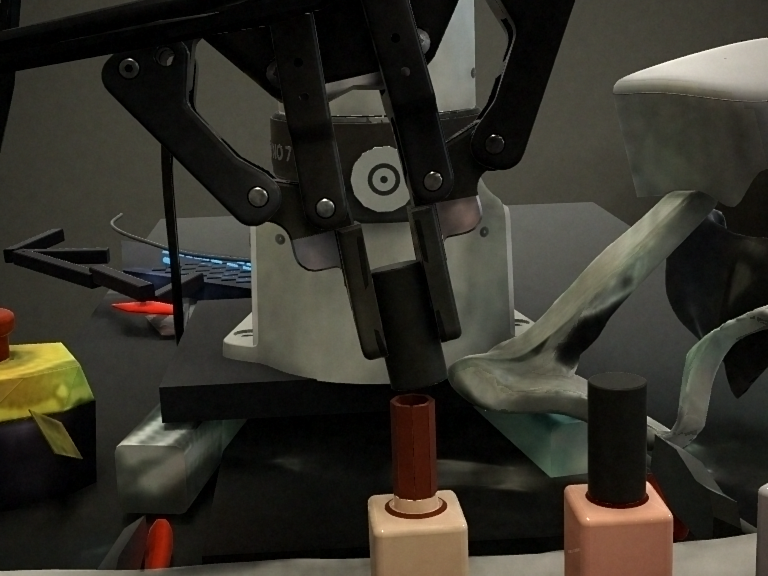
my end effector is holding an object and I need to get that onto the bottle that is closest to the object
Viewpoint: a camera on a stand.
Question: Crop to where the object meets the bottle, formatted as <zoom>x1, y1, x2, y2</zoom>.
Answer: <zoom>330, 210, 570, 450</zoom>
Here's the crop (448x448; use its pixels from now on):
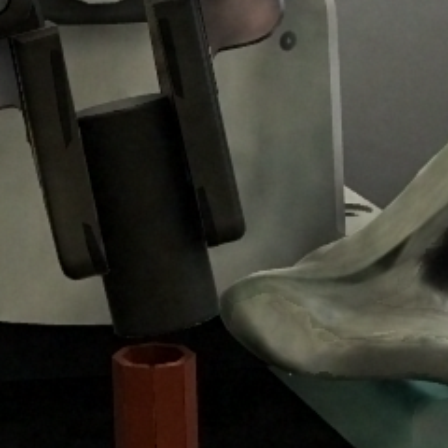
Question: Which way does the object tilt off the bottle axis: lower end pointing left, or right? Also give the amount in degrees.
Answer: 11 deg right
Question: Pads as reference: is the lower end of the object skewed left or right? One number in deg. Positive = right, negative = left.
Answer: 0
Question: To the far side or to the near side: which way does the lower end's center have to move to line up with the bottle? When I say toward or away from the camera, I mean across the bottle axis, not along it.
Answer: Near side
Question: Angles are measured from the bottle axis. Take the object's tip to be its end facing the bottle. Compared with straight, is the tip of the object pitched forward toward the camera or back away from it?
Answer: The tip is pitched forward toward the camera.
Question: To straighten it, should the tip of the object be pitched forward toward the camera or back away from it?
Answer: The tip should be pitched back away from the camera.
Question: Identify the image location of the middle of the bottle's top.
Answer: x=153, y=355
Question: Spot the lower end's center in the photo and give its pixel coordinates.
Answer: x=168, y=321
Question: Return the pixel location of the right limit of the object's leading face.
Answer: x=221, y=310
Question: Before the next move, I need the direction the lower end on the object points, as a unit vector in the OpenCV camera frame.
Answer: [0.22, 0.97, 0.11]
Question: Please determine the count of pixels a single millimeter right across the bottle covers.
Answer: 6.5
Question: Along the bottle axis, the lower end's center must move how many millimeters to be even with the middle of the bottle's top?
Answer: 3.8 mm
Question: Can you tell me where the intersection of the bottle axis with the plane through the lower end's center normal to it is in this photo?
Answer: x=152, y=331
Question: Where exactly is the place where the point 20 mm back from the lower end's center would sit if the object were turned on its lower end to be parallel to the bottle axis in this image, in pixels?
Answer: x=163, y=196
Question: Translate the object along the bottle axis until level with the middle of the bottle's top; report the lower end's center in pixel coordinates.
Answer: x=168, y=345
